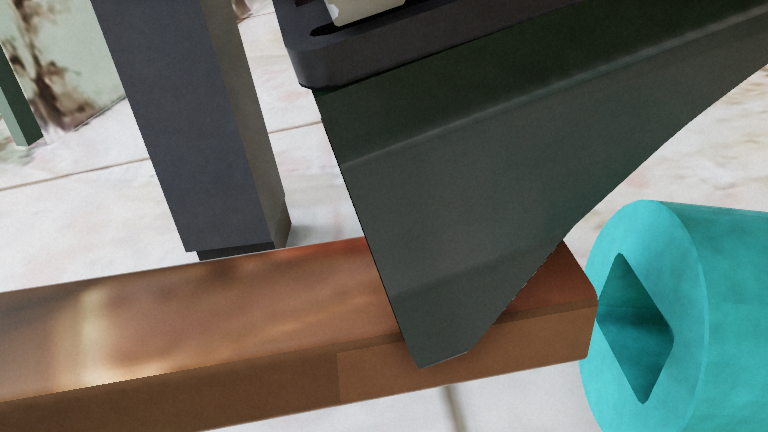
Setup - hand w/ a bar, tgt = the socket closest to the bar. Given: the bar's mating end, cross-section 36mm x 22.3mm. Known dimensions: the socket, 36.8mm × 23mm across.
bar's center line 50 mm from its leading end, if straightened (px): (362, 264)
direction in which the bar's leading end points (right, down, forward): [0.98, -0.14, 0.15]

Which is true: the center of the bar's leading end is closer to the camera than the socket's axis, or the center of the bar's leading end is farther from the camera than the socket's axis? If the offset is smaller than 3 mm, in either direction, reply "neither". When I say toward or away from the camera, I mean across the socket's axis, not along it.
closer

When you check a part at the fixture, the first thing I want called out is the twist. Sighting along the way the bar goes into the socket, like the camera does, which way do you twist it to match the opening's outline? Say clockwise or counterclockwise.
counterclockwise

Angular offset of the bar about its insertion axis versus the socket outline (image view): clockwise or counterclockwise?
clockwise

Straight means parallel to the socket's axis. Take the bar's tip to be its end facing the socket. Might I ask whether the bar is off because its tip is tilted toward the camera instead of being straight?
Yes

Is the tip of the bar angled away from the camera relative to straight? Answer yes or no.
no

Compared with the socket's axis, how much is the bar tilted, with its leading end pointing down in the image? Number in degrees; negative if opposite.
-13

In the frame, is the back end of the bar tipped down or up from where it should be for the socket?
down
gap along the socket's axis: 21 mm
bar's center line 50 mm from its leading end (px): (363, 313)
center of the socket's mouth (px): (630, 324)
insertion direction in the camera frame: [0.98, 0.09, 0.17]
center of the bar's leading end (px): (561, 280)
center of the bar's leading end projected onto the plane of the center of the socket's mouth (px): (640, 286)
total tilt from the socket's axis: 13 degrees
